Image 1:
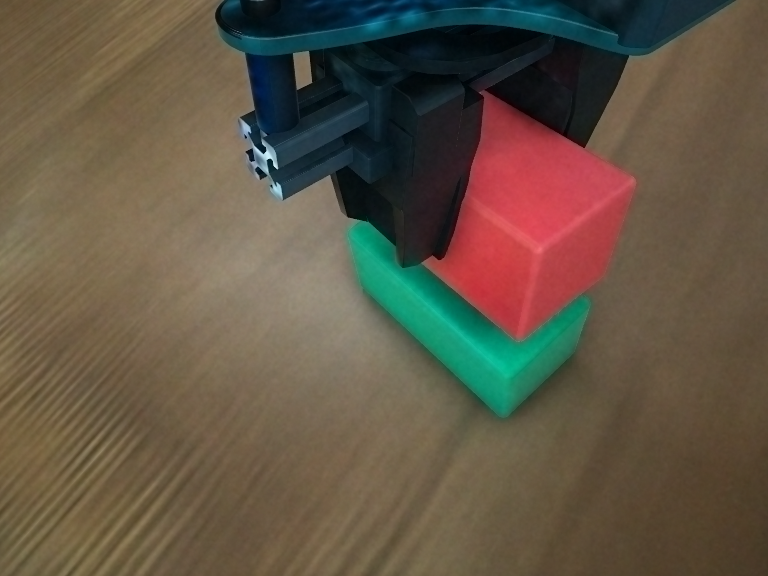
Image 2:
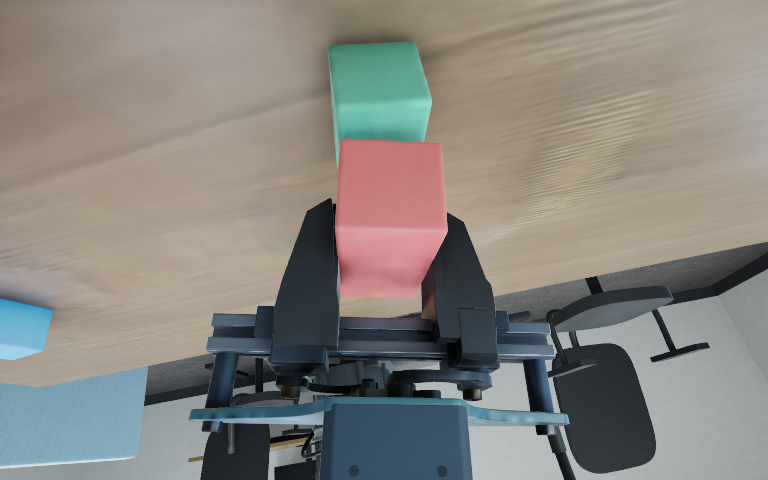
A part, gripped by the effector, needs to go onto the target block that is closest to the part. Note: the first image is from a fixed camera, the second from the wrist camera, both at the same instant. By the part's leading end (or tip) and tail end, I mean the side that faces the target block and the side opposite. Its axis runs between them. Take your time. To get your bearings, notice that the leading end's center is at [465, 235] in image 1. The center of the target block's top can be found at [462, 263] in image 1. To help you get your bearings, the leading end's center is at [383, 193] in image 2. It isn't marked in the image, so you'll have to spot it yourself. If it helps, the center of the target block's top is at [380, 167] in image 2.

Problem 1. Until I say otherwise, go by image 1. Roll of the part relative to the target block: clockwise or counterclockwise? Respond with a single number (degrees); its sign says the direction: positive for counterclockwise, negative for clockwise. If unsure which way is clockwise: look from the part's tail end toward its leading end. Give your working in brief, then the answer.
Across its leading end, its midline runs from [384, 174] to [564, 310]
Matched to the target block, that would run from [383, 175] to [565, 309]
So it's rolled about 1° clockwise
Answer: -1

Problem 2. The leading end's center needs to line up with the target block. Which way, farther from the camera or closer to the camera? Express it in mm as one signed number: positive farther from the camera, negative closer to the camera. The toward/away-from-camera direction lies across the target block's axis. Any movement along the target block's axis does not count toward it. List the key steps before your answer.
Image 1: leading end at [465, 235], target block at [462, 263]
Image 2: leading end at [383, 193], target block at [380, 167]
Let g be the gap along the axis, d the offset away from image 1's camera, and s the offset to the right in image 1
s ≈ 0.9 mm
In image 1 it looks 6.7 mm out along the axis: 0.54 g + 0.84 d = 6.7
In image 2 it looks 9.1 mm out along the axis: 0.79 g + 0.35 d - 0.5 s = 9.1
Solving: g = 12.0 mm, d = 0.3 mm
Answer: -0.3

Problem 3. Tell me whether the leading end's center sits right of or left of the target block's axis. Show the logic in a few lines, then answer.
Leading end at [465, 235], target block at [462, 263]
Gap along the axis ≈ 11.9 mm
Pushed straight on, it lands at [465, 262]
Its miss has a component of 3.4 px right
Scale that way ≈ 3.87 px/mm
Offset = 3.4 / 3.87 = 0.9 mm
Answer: Right

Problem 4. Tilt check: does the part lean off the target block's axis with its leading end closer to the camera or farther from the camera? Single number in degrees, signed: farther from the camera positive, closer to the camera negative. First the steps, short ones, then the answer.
Leading end at [465, 235]
20 mm back along its center line: [471, 172]
If it were straight, that would be at [465, 182]
The difference has a component of 10.9 px farther from the camera
At about 3.52 px/mm, that's 10.9 / 3.52 = 3.1 mm
Its tail end leans asin(3.1 / 20) = 9° that way, so its leading end points closer to the camera
Answer: -9

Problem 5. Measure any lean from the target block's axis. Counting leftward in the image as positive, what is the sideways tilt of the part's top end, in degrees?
-4°
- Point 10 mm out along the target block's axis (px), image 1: [462, 241]
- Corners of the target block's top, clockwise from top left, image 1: [343, 230], [423, 168], [595, 299], [509, 380]
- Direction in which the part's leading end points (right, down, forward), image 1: [0.03, 0.64, 0.77]
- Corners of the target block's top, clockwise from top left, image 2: [335, 107], [434, 100], [411, 208], [343, 215]
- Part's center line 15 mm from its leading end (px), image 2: [383, 231]
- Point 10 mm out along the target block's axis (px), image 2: [385, 189]
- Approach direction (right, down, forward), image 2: [-0.15, -0.88, 0.46]
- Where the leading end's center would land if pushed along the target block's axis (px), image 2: [378, 167]

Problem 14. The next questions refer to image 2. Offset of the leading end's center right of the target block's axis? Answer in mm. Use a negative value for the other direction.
-0.7

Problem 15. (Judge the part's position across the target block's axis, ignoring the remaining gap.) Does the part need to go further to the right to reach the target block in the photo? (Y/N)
Y
